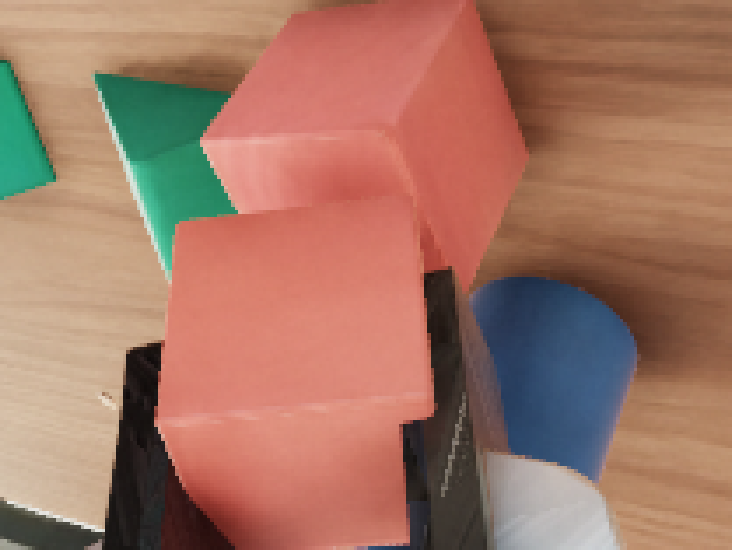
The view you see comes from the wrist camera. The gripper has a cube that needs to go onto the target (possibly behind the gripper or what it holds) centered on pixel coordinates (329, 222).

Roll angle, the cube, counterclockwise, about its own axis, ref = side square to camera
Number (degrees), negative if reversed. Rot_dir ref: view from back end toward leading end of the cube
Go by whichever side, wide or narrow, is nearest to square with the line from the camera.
7
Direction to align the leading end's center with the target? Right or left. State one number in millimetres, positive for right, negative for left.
-2.0
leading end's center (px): (311, 284)
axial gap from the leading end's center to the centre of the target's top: 10.0 mm
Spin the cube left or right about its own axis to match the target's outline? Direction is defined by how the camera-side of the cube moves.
left
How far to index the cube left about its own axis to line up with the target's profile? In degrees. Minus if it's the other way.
16
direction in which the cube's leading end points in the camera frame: [0.00, -0.73, 0.69]
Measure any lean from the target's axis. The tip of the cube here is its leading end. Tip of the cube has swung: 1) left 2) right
1
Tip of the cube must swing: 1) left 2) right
2
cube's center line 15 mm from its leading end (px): (313, 381)
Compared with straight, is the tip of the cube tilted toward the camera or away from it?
The tip is tilted 10° away from the camera.
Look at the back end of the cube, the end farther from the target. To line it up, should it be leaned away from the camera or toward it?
Away
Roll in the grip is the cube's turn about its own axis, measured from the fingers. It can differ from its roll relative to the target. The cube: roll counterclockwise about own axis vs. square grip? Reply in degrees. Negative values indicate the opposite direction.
-12
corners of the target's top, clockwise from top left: (193, 140), (387, 129), (465, 306), (282, 298)
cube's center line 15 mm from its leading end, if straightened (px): (259, 374)
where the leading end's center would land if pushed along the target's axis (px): (342, 230)
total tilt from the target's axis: 25°
